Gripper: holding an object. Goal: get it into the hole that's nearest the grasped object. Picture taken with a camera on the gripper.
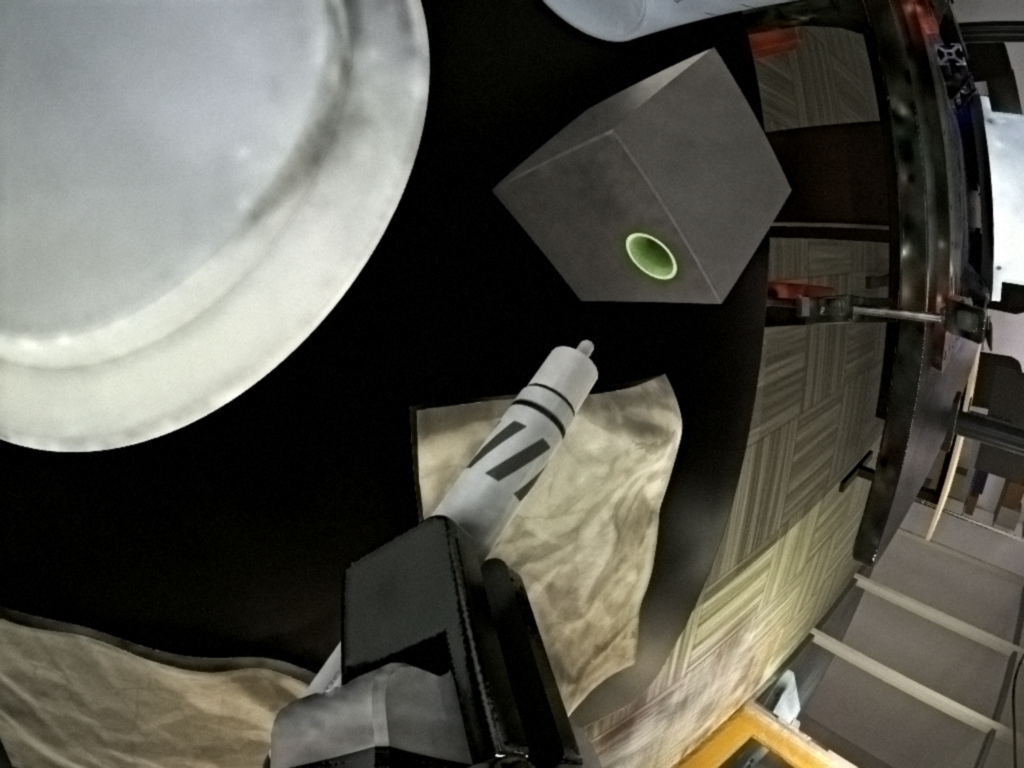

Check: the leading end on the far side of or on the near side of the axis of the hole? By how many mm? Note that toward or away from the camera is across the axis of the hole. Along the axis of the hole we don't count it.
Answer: 0.6 mm to the near side
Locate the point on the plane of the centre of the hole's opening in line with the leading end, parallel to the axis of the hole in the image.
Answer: (656, 259)
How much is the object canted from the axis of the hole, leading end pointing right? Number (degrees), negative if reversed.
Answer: -5
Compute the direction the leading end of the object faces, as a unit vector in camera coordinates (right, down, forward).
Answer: [0.53, -0.71, 0.46]
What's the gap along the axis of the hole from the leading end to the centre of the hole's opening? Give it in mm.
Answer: 27.6 mm
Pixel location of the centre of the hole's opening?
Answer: (650, 256)
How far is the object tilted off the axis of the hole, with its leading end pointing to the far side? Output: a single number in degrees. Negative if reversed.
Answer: 16
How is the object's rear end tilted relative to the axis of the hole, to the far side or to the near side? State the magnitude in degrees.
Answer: 16 degrees to the near side
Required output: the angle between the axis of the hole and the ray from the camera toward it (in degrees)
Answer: 55
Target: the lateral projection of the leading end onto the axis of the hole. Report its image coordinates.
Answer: (583, 338)
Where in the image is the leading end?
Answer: (589, 342)
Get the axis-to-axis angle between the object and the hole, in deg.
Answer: 17
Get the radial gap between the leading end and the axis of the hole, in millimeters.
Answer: 1.7
